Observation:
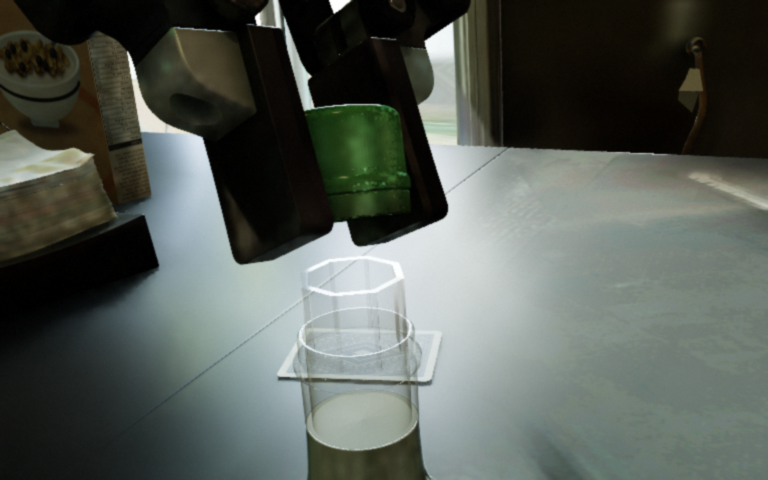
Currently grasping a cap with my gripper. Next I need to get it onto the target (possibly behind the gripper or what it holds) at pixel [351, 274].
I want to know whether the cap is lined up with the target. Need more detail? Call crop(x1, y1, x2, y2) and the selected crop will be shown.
crop(200, 10, 490, 300)
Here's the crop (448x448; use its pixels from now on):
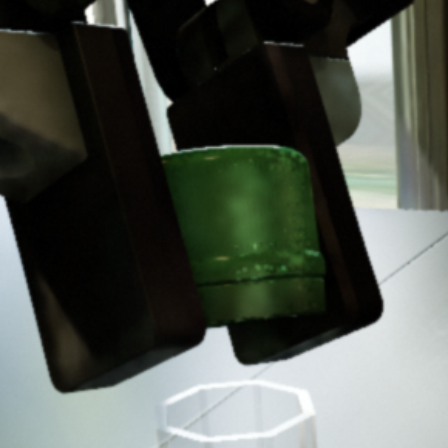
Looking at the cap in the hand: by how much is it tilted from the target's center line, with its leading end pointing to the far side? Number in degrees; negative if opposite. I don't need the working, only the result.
-19
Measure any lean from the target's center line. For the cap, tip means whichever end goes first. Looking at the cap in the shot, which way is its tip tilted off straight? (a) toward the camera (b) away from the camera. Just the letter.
a
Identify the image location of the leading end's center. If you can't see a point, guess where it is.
x=223, y=325
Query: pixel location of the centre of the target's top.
x=233, y=409
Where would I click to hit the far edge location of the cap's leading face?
x=224, y=326
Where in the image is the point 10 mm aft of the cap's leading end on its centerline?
x=214, y=243
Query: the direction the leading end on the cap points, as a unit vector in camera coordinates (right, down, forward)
[0.11, 0.99, 0.01]
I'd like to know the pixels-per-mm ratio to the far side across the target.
2.9
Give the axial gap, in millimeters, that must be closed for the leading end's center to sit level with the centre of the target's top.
11 mm
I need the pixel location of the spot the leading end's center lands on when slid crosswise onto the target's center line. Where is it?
x=226, y=325
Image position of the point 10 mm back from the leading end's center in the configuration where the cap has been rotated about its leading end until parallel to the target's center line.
x=217, y=244
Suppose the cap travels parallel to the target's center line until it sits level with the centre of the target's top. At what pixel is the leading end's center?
x=230, y=409
